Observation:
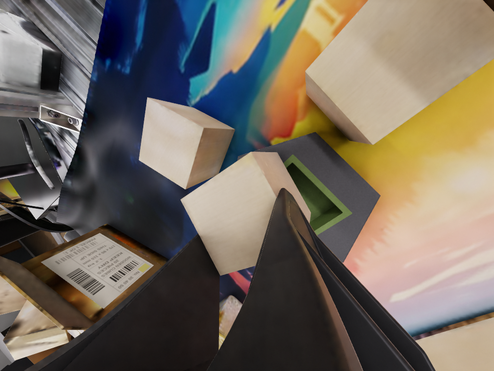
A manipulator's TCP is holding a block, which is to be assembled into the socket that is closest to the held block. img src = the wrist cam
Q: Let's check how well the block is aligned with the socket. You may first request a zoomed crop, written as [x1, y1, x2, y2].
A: [190, 30, 440, 280]
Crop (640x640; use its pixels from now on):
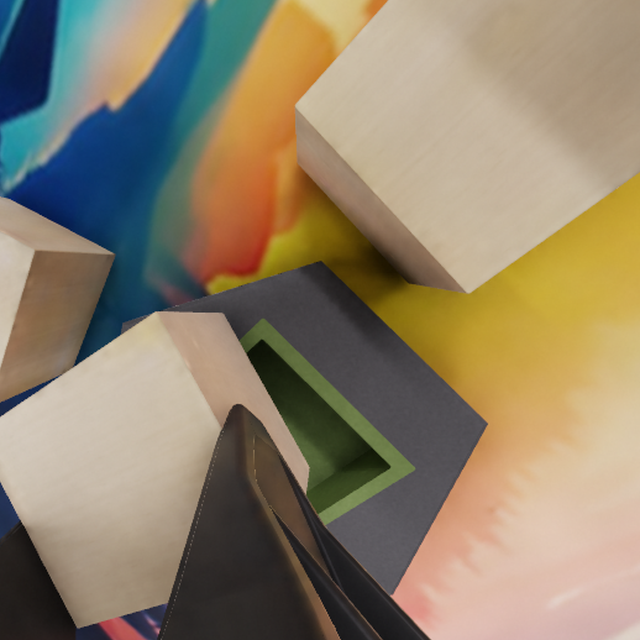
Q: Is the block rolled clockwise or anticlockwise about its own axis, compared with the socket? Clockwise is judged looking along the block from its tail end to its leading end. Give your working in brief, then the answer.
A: Across its leading end, its midline runs from (150, 357) to (228, 499)
Matched to the socket, that would run from (136, 369) to (244, 490)
So it's rolled about 14° clockwise
=> clockwise
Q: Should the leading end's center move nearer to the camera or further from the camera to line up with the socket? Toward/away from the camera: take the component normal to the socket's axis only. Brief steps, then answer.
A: Leading end at (188, 428), socket at (255, 457)
Gap along the axis ≈ 4.9 mm
Pushed straight in, it lands at (192, 423)
Its miss has a component of 4.9 px nearer to the camera
Scale that way ≈ 2.54 px/mm
Offset = 4.9 / 2.54 = 1.9 mm
=> further
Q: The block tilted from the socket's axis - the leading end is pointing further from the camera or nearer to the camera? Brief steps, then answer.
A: Leading end at (188, 428)
50 mm back along its center line: (126, 478)
If it were straight, that would be at (139, 500)
The difference has a component of 13.3 px nearer to the camera
At about 3.41 px/mm, that's 13.3 / 3.41 = 3.9 mm
Its tail end leans asin(3.9 / 50) = 4° that way, so its leading end points further from the camera
=> further
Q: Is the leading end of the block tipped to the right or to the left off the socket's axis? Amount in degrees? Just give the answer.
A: right, 6°
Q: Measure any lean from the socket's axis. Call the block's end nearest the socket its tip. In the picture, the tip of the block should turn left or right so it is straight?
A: left
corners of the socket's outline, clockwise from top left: (143, 449), (262, 338), (391, 467), (249, 557)
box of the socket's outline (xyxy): [143, 338, 391, 557]
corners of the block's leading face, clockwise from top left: (89, 395), (223, 312), (310, 467), (159, 526)
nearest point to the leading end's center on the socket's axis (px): (253, 463)
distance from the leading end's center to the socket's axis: 25.1 mm
